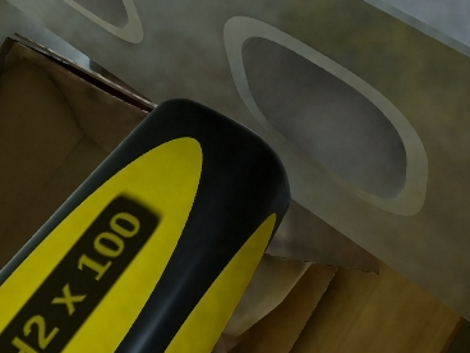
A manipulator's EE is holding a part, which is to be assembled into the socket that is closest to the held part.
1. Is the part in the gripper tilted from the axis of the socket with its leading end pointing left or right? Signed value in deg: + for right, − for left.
-6
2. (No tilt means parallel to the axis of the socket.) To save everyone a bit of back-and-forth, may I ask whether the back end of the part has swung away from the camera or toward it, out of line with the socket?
Toward
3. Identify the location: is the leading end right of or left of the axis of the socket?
Left
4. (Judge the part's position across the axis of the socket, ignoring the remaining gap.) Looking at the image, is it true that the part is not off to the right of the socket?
Yes
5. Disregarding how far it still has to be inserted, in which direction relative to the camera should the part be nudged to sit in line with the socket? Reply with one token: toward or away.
toward
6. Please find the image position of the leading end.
[237, 139]
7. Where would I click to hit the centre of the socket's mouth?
[321, 121]
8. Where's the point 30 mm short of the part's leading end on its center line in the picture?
[109, 315]
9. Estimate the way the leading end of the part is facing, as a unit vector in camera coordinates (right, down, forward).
[0.54, -0.74, 0.40]
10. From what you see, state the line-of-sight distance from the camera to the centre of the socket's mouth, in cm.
10.8 cm
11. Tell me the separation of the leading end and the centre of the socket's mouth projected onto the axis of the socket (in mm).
6.2 mm
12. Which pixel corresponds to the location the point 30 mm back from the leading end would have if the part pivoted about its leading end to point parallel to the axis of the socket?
[91, 301]
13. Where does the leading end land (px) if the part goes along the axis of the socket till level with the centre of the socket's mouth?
[263, 110]
